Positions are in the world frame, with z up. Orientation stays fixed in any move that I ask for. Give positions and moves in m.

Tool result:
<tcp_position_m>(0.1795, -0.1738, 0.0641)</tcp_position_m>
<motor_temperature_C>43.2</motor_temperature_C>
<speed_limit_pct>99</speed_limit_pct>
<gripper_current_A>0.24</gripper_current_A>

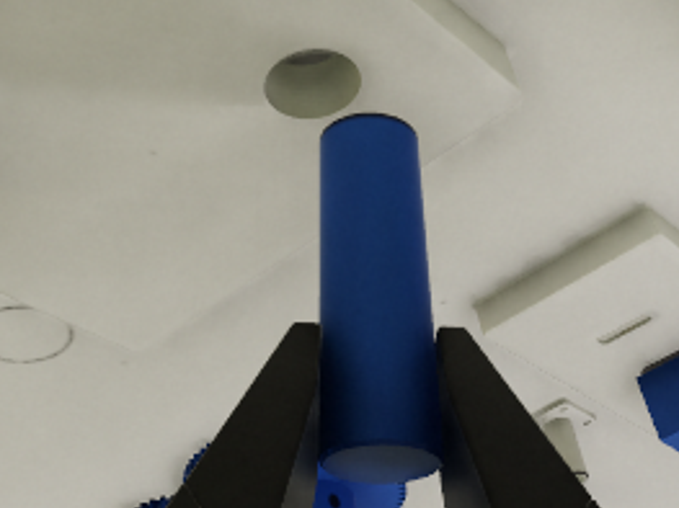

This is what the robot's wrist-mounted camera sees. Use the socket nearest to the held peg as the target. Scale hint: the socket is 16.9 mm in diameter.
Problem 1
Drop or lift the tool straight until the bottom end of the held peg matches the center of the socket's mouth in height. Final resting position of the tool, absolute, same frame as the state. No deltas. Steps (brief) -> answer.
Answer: Now at (0.1795, -0.1738, 0.0641)
Move by (0.0000, 0.0000, -0.0124)
x: 0.1795 + 0.0000 = 0.1795
y: -0.1738 + 0.0000 = -0.1738
z: 0.0641 - 0.0124 = 0.0517
Answer: (0.1795, -0.1738, 0.0517)

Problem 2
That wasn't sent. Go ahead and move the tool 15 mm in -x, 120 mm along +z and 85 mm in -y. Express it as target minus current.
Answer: (-0.0150, -0.0850, 0.1200)
